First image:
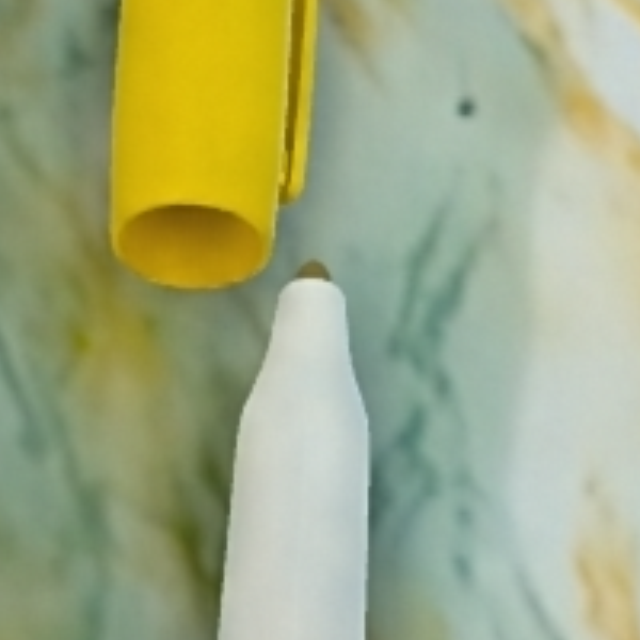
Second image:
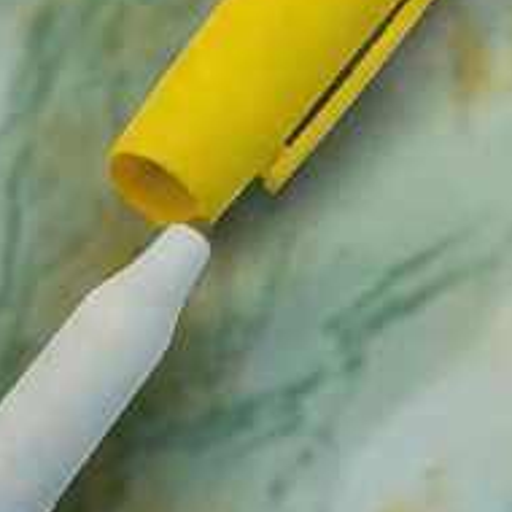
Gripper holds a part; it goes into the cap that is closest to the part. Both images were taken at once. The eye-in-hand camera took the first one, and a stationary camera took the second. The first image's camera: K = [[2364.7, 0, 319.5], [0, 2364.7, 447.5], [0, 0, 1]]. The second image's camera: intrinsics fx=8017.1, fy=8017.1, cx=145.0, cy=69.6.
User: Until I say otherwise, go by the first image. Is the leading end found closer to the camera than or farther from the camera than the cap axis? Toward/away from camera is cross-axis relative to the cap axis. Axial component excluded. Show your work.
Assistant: The first image: leading end at [314, 261], cap at [191, 246]
The second image: leading end at [207, 218], cap at [156, 193]
Let g be the gap along the axis, d the offset away from the first image's camera, and s the offset to the right in the first image
s ≈ 8.0 mm
In the first image it looks 0.4 mm out along the axis: 0.83 g + 0.56 d - 0.02 s = 0.4
In the second image it looks 4.7 mm across the axis (right is positive): 0.64 d + 0.77 s = 4.7
Solving: g = 2.2 mm, d = -2.3 mm
Answer: Closer

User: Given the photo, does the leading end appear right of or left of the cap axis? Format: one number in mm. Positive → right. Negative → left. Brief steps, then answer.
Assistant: Leading end at [314, 261], cap at [191, 246]
Gap along the axis ≈ 2.3 mm
Pushed straight in, it lands at [315, 232]
Its miss has a component of 123.1 px right
Scale that way ≈ 15.37 px/mm
Offset = 123.1 / 15.37 = 8.0 mm
Answer: 8.0

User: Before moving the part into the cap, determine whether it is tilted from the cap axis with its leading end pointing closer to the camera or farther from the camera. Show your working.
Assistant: If it were straight, the part would be seen about 56° from end-on
It's seen about 58° from end-on
Its back end leans 58 - 56 = 2° farther from the camera, so its leading end points closer to the camera
Answer: Closer
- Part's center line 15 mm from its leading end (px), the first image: [301, 470]
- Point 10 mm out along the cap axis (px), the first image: [183, 377]
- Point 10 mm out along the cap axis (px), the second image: [91, 275]
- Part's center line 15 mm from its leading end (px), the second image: [108, 347]
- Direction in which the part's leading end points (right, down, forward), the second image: [0.56, -0.72, 0.41]
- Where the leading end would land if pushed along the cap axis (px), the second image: [222, 199]
